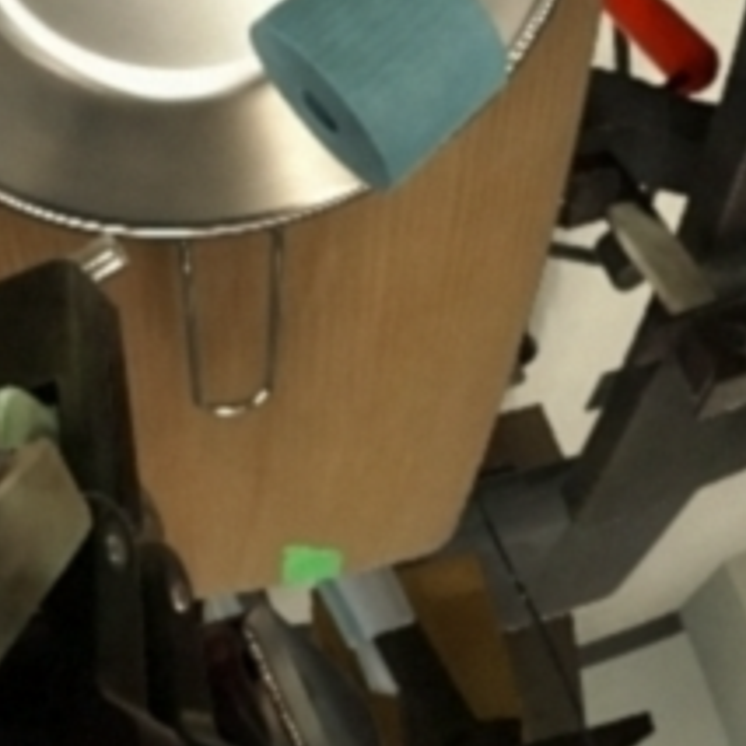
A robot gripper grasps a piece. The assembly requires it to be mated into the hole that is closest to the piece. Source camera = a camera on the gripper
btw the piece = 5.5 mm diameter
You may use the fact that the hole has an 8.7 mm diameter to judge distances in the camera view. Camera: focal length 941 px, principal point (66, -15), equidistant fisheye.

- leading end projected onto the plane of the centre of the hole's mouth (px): (309, 92)
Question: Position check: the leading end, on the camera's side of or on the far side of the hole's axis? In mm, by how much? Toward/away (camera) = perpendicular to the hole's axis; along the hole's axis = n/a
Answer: Hard to tell from this view: probably between 5 mm to the camera's side and 6 mm to the far side. A closer look or another angle would help.
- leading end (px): (118, 249)
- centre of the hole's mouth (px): (317, 110)
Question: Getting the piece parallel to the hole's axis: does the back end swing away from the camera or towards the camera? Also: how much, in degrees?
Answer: towards, 7.5°
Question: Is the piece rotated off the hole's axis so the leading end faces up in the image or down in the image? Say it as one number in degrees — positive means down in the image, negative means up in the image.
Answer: 6.0
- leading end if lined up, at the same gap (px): (130, 264)
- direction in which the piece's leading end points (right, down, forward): [0.83, -0.56, -0.06]
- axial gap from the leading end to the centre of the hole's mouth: 35 mm
